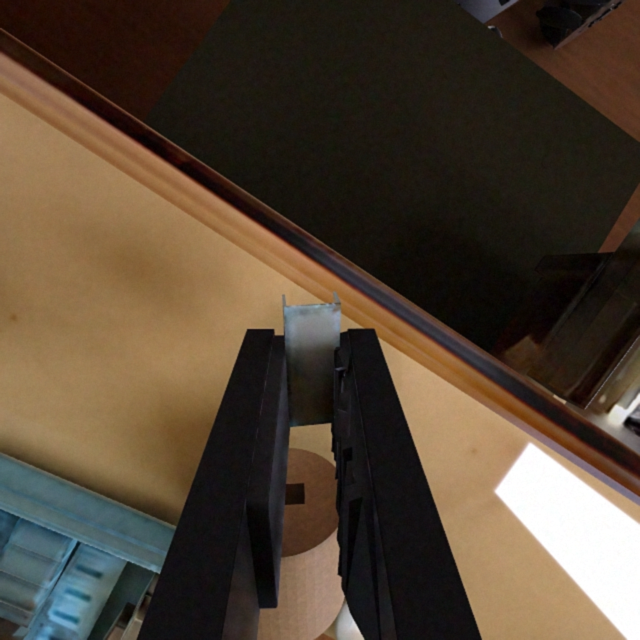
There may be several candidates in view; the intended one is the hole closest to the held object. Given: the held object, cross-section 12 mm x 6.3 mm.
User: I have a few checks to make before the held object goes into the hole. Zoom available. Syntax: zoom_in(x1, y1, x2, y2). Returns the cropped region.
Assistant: zoom_in(180, 260, 490, 570)
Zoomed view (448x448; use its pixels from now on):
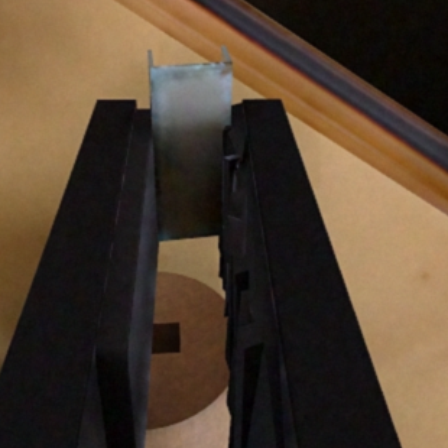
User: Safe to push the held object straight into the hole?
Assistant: Not yet. Swing the held object's tail end 4 degrees further from the camera, pivoting on its leading end. Twist it 4 degrees clockwise, as seen from its tail end. Move the held object 9 mm to the left and 2 mm nearer to the camera. Then guide it straight in.
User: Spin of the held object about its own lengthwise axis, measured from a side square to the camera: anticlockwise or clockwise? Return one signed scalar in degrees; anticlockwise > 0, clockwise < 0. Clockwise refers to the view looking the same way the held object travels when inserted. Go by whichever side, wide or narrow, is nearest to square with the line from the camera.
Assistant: 7
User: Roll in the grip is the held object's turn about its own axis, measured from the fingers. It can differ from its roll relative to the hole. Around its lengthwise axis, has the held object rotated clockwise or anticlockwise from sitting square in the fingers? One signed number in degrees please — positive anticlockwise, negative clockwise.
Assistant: 7
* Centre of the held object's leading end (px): (190, 225)
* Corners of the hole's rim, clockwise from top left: (114, 326), (179, 322), (180, 352), (111, 356)
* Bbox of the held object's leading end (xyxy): [155, 210, 227, 241]
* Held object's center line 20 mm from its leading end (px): (189, 130)
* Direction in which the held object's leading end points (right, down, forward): [0.00, 0.88, 0.48]
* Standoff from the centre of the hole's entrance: 25 mm
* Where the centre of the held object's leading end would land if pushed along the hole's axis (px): (192, 328)
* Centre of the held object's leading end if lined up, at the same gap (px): (140, 234)
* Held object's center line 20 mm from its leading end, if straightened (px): (188, 125)
